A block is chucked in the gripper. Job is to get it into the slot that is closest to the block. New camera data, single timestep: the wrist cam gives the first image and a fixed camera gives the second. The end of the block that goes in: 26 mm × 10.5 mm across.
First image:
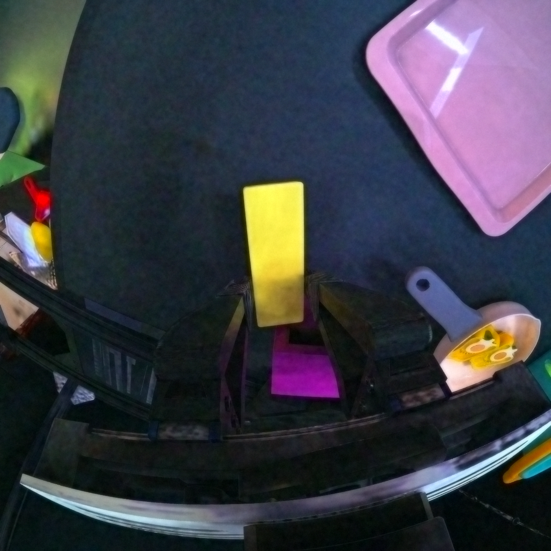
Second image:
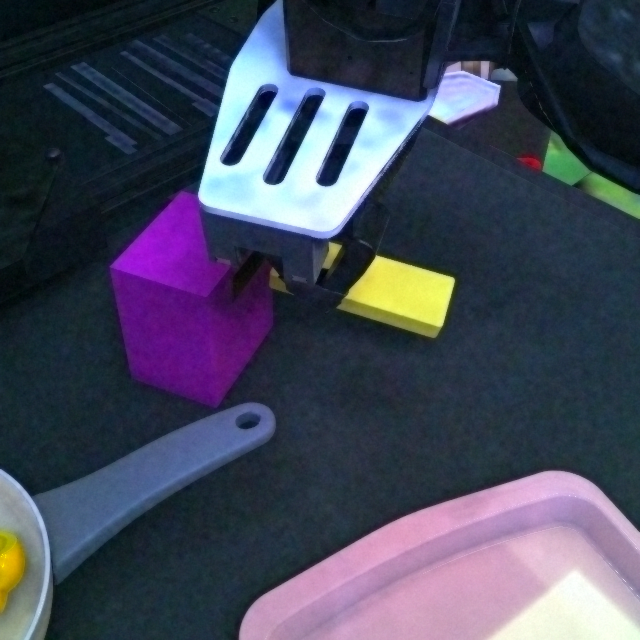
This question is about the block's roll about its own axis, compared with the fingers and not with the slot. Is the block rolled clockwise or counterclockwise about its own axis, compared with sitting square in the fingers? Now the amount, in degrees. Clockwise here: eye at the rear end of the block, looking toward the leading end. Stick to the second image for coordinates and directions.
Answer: counterclockwise, 2.6°
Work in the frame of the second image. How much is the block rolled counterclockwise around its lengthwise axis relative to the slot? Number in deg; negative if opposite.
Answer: 12.5
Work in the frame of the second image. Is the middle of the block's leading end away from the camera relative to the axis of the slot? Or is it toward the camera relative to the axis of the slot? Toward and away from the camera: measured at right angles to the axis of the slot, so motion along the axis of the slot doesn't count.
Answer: away
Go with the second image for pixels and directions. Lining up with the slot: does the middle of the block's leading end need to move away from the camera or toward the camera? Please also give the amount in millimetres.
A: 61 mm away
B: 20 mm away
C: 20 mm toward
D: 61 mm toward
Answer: C
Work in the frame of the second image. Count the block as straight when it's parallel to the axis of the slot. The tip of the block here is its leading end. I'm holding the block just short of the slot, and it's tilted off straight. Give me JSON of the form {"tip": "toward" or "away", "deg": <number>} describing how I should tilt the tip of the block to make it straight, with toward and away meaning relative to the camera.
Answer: {"tip": "away", "deg": 7.6}
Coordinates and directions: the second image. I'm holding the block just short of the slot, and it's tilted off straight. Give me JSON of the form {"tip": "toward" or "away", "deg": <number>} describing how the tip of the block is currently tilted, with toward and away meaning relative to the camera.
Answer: {"tip": "toward", "deg": 7.6}
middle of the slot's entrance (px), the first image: (313, 337)
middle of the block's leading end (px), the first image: (279, 320)
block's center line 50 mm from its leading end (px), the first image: (274, 237)
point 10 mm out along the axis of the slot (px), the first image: (316, 324)
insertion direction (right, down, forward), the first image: [-0.03, 0.82, 0.57]
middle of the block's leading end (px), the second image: (278, 258)
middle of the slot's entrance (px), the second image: (248, 269)
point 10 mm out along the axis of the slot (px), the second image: (270, 276)
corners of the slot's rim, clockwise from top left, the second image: (262, 239), (263, 261), (234, 300), (232, 278)
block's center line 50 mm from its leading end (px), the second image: (387, 290)
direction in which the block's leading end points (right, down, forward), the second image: [-0.95, -0.29, 0.14]
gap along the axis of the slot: 4 mm
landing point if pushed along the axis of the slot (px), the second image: (269, 255)
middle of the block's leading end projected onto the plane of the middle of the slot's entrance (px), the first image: (279, 325)
